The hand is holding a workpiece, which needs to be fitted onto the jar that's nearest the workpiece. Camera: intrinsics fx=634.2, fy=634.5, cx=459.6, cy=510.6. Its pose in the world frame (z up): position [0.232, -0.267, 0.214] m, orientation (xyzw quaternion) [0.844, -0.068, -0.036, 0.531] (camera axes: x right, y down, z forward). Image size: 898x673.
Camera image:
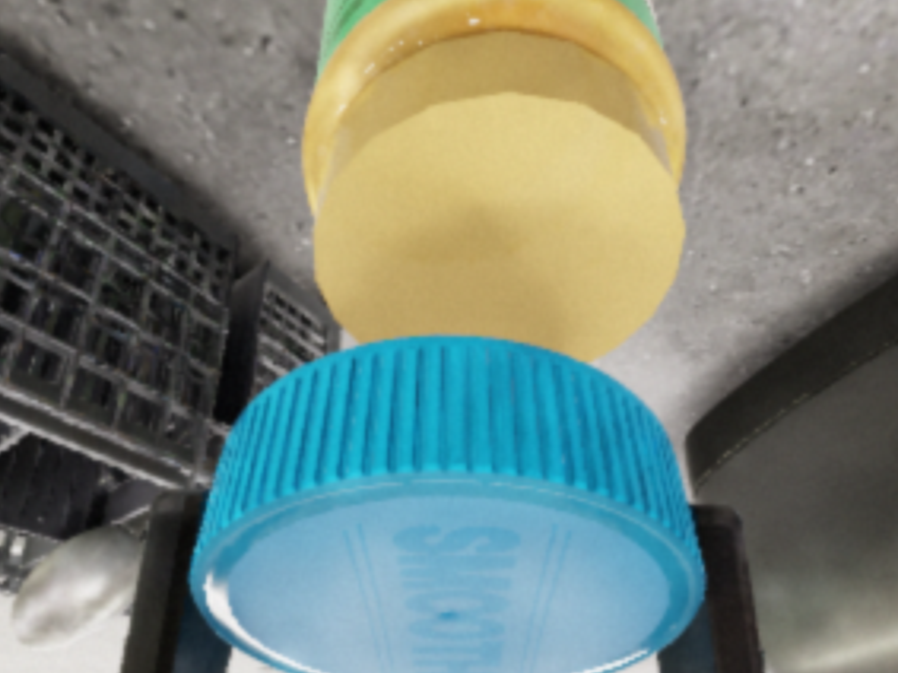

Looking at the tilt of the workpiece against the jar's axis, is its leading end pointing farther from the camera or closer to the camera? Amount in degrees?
9 deg farther
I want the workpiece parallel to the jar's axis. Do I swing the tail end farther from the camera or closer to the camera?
farther
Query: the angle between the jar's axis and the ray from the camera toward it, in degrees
44
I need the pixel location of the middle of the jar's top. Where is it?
[496, 277]
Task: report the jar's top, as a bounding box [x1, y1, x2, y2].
[311, 93, 682, 387]
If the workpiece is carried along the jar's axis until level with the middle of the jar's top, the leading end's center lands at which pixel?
[448, 304]
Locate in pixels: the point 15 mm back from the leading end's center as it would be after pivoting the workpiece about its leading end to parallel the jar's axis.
[450, 594]
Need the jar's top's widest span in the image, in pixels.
371
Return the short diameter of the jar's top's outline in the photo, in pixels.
289
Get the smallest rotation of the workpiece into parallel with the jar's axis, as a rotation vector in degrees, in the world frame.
[9, -1, 0]
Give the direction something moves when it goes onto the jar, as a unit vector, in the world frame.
[0.00, 0.00, -1.00]
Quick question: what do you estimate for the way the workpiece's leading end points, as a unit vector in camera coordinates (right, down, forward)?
[0.00, -0.82, 0.57]
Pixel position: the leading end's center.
[449, 506]
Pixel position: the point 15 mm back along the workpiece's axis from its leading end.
[448, 588]
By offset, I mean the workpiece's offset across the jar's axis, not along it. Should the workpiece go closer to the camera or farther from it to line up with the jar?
Closer
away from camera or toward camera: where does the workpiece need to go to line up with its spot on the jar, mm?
toward camera, 6 mm
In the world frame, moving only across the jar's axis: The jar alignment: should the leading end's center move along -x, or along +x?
+x
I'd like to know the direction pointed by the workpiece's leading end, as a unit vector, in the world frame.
[-0.01, -0.15, -0.99]
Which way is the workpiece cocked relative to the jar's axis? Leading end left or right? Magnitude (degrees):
0 deg
